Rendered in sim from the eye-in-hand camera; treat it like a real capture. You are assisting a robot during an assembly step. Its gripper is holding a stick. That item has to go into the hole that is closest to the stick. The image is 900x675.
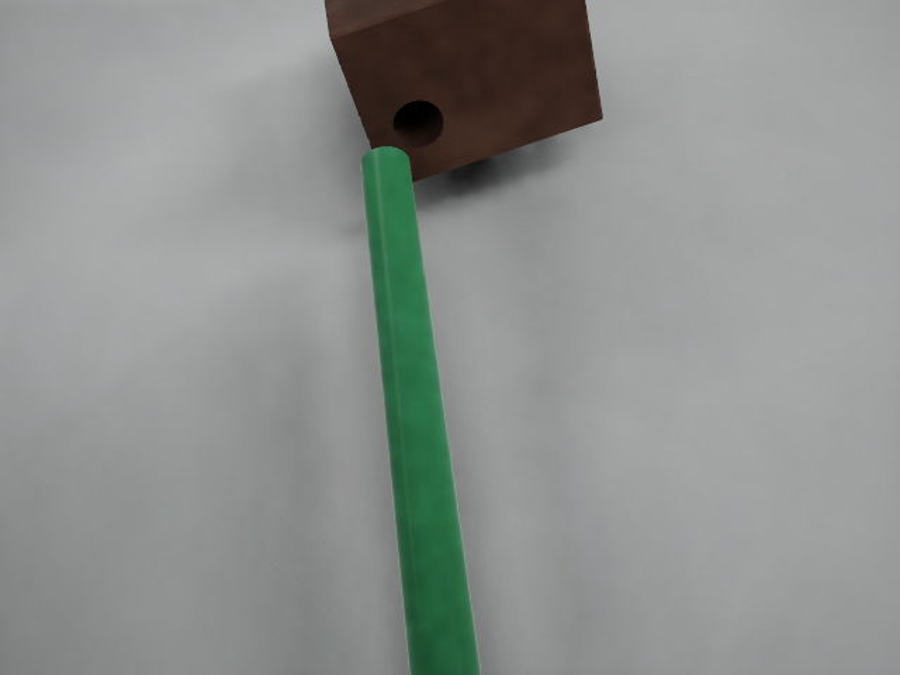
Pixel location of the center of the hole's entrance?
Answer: x=418, y=124

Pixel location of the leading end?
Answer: x=385, y=164

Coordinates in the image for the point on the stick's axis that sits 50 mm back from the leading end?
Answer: x=421, y=456

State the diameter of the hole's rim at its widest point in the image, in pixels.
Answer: 51 px

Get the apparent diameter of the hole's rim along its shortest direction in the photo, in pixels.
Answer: 46 px

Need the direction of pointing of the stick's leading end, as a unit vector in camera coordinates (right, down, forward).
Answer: [-0.13, -0.85, 0.51]

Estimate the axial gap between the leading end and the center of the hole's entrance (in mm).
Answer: 12.3 mm

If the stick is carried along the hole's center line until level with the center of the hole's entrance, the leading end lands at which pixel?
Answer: x=377, y=129

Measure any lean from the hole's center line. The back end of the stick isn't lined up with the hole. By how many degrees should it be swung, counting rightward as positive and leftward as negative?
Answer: +5°

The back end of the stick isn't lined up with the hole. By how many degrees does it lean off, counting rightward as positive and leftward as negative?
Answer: -5°

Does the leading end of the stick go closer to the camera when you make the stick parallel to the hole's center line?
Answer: no

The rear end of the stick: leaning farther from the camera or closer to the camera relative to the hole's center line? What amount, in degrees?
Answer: farther, 18 deg
